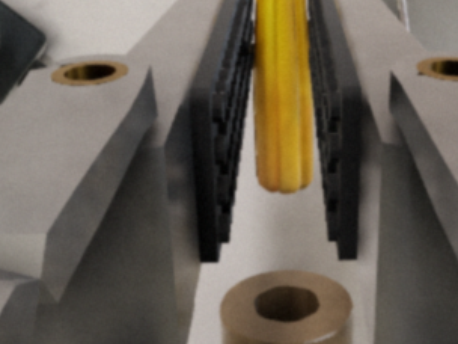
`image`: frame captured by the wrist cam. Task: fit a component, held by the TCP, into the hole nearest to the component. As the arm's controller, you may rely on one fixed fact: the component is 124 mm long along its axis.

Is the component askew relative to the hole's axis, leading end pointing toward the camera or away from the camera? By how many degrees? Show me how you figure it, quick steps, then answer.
If it were straight, the component would be seen about 68° from end-on
It's seen about 63° from end-on
Its back end leans 68 - 63 = 5° toward the camera, so its leading end points away from the camera
Answer: Away, 5°

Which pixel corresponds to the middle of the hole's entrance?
[286, 303]

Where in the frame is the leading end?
[284, 185]

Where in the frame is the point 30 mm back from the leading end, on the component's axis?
[281, 53]

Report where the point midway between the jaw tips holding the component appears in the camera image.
[280, 15]

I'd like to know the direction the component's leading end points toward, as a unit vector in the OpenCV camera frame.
[0.01, 0.95, 0.32]

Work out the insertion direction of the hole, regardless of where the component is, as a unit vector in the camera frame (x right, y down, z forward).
[0.01, 0.97, 0.24]

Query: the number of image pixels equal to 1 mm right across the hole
4.4

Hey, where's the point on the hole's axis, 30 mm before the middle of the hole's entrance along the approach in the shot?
[284, 180]

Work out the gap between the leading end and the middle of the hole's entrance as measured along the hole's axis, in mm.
28.8 mm

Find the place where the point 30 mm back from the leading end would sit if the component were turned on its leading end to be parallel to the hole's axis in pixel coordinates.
[282, 50]

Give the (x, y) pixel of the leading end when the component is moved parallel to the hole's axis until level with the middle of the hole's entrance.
[286, 302]
